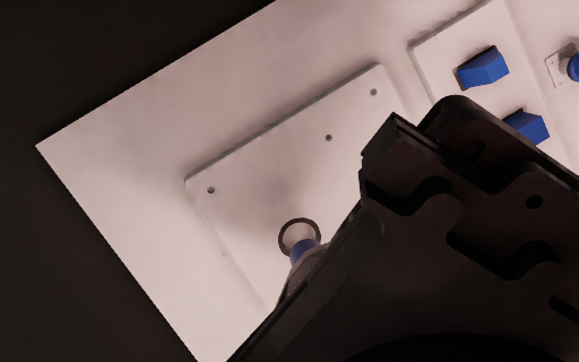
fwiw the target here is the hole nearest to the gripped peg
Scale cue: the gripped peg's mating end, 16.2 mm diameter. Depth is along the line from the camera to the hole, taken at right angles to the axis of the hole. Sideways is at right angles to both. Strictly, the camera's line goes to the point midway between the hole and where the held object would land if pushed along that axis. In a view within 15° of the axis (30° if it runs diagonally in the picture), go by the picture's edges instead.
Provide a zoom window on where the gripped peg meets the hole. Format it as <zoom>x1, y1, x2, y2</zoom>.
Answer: <zoom>220, 180, 340, 300</zoom>
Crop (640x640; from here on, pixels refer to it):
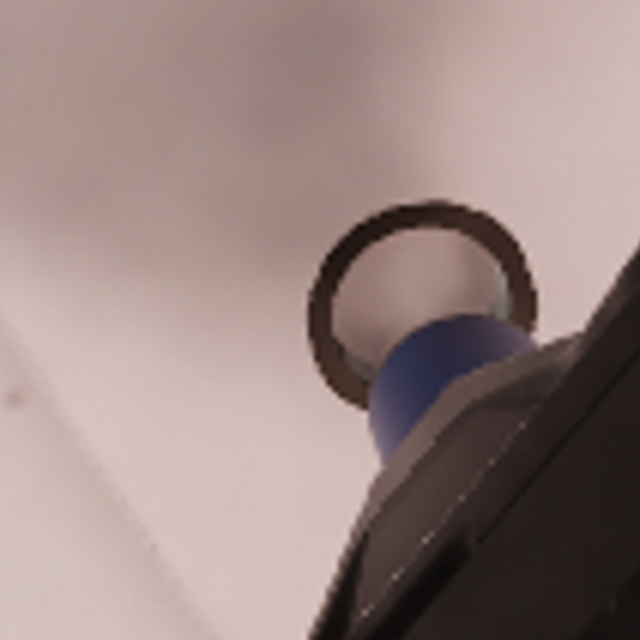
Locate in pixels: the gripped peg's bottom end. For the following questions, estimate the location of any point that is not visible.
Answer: [464, 406]
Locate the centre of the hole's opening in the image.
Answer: [422, 314]
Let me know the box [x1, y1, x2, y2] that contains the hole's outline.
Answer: [331, 228, 511, 399]
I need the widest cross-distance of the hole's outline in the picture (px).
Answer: 184 px
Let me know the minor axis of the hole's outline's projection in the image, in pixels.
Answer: 168 px
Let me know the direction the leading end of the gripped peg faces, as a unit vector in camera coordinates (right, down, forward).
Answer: [-0.12, -0.18, 0.98]
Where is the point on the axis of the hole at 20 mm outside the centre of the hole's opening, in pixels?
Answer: [462, 395]
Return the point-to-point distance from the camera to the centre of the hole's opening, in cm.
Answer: 26.4 cm
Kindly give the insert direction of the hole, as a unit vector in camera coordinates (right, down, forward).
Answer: [-0.16, -0.25, 0.96]
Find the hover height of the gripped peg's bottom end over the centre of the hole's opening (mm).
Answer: 31.8 mm
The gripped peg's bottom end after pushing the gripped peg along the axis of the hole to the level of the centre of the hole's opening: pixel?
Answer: [400, 275]
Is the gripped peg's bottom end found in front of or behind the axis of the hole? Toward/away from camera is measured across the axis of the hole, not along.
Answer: in front
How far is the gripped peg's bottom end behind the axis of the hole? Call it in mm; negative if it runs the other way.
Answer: -4.5
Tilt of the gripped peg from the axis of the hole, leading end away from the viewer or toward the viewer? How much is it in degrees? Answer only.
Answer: away, 4°
